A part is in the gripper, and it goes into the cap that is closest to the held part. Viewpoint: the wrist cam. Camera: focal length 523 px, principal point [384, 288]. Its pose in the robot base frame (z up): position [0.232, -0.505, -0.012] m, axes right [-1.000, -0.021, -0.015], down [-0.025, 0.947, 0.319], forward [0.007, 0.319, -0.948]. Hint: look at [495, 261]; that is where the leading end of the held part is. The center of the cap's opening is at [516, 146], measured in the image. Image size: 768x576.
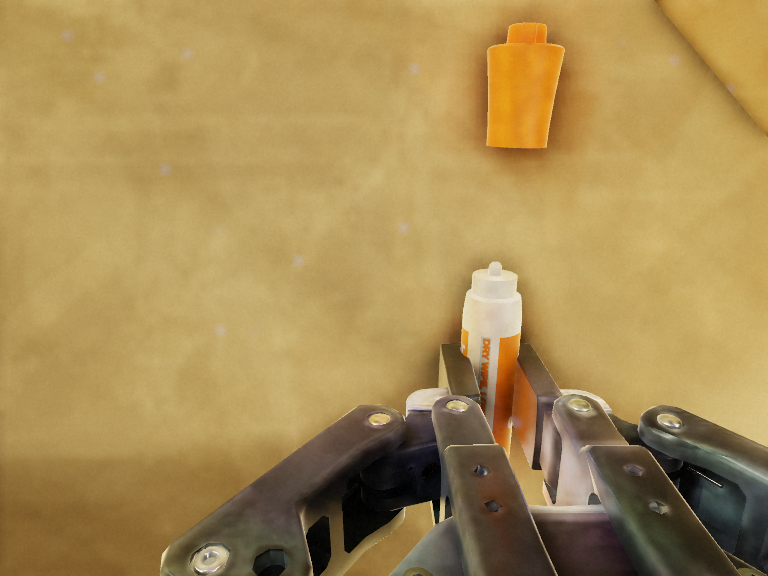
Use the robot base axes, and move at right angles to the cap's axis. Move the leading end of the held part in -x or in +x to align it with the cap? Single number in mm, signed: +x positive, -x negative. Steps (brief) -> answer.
Move right ≈ 2.4 mm, along [-0.98, 0.00, 0.22]
Move away from the camera ≈ -0.4 mm, along [-0.22, 0.00, -0.98]
x: 2.4 × -0.98 + -0.4 × -0.22 = -2.3 mm
Answer: -2.3
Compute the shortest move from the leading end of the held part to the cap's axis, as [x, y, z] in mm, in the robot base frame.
[-2.3, 0.0, 0.9]
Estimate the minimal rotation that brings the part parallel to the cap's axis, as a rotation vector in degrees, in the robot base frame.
[-1, 0, -1]
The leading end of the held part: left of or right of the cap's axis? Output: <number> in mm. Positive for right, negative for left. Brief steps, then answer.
Leading end at [495, 261], cap at [516, 146]
Gap along the axis ≈ 32.0 mm
Pushed straight in, it lands at [506, 145]
Its miss has a component of 9.3 px left
Scale that way ≈ 3.87 px/mm
Offset = 9.3 / 3.87 = 2.4 mm
Answer: -2.4
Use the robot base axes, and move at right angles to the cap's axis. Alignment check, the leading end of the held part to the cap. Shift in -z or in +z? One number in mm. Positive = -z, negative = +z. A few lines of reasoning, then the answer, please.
Move right ≈ 2.4 mm, along [-0.98, 0.00, 0.22]
Move away from the camera ≈ -0.4 mm, along [-0.22, 0.00, -0.98]
z: 2.4 × 0.22 + -0.4 × -0.98 = 0.9 mm
Answer: -0.9
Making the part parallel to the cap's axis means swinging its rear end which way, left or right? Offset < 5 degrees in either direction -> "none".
none
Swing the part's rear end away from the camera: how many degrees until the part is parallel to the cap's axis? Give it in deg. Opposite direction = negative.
1
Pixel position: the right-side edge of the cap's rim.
[543, 147]
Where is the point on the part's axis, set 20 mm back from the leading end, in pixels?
[491, 326]
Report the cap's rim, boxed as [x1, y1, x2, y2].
[489, 144, 543, 148]
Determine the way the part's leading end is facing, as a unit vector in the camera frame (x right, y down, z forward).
[0.01, -0.95, -0.31]
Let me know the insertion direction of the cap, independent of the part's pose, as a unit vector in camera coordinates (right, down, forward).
[0.02, -0.95, -0.32]
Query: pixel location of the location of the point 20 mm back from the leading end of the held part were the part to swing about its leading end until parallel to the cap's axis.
[489, 326]
